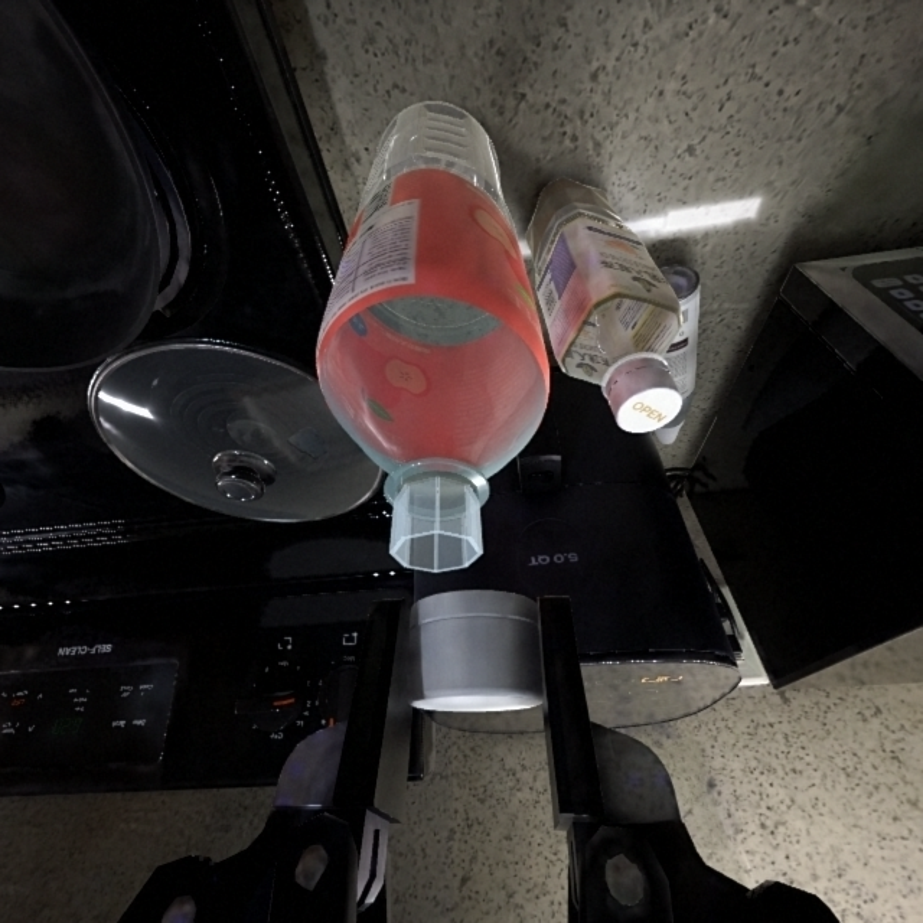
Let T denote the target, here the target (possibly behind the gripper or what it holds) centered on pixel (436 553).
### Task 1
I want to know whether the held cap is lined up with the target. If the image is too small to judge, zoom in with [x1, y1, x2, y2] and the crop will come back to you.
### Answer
[320, 440, 600, 720]
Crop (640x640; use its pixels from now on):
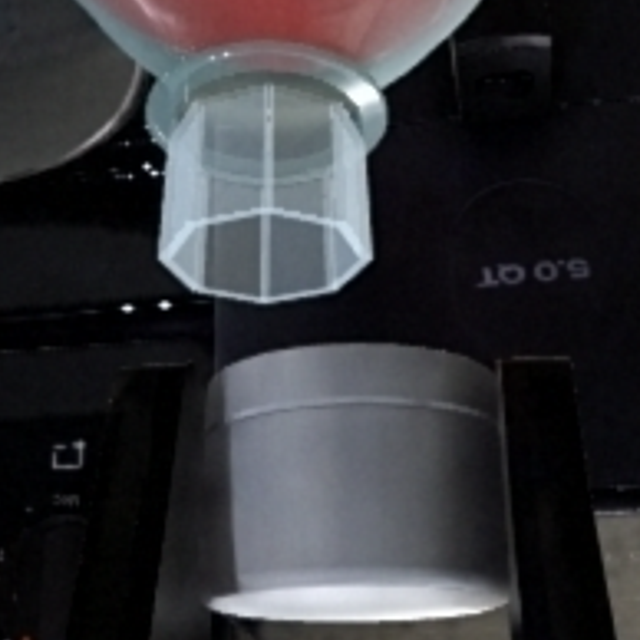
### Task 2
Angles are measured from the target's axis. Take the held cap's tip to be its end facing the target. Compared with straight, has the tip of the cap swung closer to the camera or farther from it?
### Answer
closer
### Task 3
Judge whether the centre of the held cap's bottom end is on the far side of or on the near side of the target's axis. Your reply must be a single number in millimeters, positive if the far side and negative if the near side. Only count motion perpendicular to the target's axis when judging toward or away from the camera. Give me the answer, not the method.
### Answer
-3.9
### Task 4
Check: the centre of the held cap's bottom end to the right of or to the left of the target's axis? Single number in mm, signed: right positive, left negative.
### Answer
9.7
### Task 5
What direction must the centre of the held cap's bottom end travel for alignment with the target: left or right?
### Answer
left
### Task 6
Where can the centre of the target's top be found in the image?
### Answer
[265, 259]
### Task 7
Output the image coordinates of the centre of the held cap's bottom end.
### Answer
[353, 388]
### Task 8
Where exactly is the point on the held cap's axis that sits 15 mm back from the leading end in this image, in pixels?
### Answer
[358, 545]
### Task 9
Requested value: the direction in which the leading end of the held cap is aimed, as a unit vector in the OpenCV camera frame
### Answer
[-0.01, -0.81, 0.59]
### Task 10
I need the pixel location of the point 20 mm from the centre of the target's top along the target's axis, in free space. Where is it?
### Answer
[263, 428]
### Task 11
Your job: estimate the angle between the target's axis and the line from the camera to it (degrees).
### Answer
64°
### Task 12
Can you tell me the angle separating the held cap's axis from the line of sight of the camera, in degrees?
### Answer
74°
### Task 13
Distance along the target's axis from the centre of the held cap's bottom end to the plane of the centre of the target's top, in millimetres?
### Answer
17.3 mm
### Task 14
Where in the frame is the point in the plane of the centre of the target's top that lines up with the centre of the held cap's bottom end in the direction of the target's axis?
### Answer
[346, 242]
